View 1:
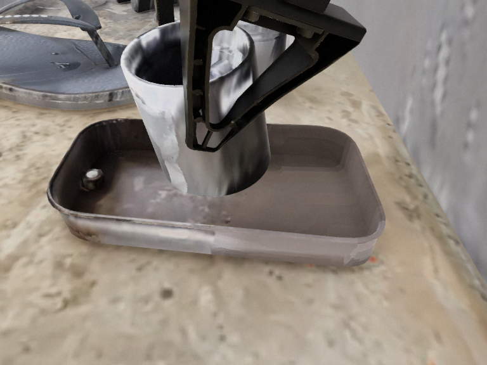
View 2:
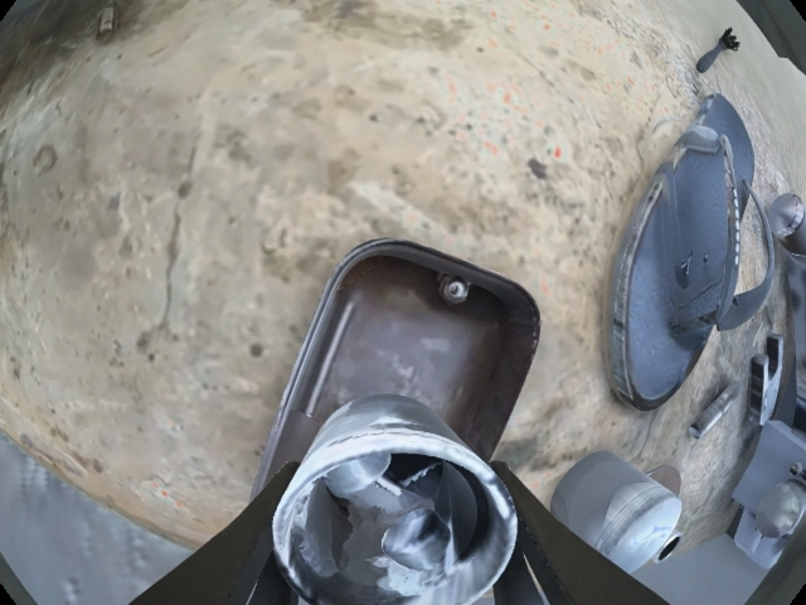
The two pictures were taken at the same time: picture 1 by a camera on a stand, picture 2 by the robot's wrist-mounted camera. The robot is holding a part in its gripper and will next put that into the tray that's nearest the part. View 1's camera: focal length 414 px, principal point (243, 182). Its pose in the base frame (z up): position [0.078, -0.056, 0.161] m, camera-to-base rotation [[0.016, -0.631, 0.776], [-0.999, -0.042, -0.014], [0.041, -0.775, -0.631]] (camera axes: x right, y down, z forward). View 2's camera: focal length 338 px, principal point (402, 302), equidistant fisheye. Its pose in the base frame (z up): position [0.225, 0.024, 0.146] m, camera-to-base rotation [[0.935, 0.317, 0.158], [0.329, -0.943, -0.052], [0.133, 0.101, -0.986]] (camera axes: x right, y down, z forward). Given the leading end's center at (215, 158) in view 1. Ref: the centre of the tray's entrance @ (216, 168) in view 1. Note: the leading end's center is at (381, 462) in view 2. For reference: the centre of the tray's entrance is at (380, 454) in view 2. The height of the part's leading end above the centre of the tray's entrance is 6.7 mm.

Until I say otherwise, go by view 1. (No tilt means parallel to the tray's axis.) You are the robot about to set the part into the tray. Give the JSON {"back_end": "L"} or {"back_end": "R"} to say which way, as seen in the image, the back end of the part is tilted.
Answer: {"back_end": "L"}
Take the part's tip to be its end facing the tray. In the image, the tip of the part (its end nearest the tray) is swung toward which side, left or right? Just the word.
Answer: right
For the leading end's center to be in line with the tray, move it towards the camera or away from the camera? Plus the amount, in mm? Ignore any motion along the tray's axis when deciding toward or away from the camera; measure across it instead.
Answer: 0 mm
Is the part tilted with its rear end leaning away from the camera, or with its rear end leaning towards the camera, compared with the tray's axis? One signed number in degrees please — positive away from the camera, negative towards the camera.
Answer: -9
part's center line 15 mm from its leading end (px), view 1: (211, 137)
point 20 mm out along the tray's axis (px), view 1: (216, 137)
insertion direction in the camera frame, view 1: [-0.04, 0.77, 0.63]
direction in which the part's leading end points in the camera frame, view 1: [0.10, 0.66, 0.75]
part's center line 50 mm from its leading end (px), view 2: (374, 533)
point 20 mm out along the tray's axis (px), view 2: (384, 482)
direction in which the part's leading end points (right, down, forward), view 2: [-0.02, 0.08, 1.00]
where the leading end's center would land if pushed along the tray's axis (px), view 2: (380, 454)
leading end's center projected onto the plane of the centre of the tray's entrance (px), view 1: (215, 168)
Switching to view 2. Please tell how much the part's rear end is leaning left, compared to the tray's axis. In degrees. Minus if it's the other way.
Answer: +5
